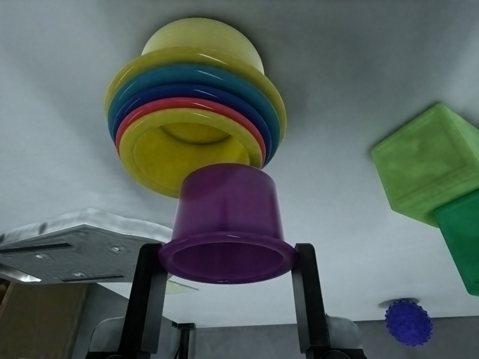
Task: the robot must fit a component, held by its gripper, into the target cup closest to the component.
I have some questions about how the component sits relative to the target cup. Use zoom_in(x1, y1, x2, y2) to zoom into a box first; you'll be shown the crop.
zoom_in(90, 0, 370, 280)
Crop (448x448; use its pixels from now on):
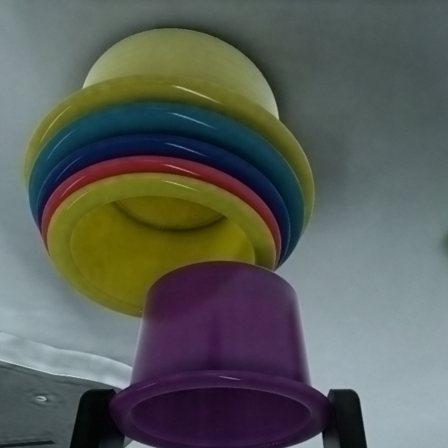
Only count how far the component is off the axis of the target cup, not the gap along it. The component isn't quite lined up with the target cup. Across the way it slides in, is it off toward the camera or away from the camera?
away
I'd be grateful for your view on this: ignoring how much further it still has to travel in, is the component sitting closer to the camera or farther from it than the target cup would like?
farther
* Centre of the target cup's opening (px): (164,266)
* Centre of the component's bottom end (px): (222,302)
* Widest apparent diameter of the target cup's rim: 191 px
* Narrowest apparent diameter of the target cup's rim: 116 px
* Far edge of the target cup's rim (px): (165,315)
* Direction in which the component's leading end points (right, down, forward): [-0.01, -0.82, 0.58]
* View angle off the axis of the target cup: 52°
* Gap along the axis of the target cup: 2.8 mm
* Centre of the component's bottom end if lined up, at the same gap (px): (163,273)
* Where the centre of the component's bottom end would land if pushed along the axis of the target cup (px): (222,295)
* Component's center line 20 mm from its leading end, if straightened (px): (222,359)
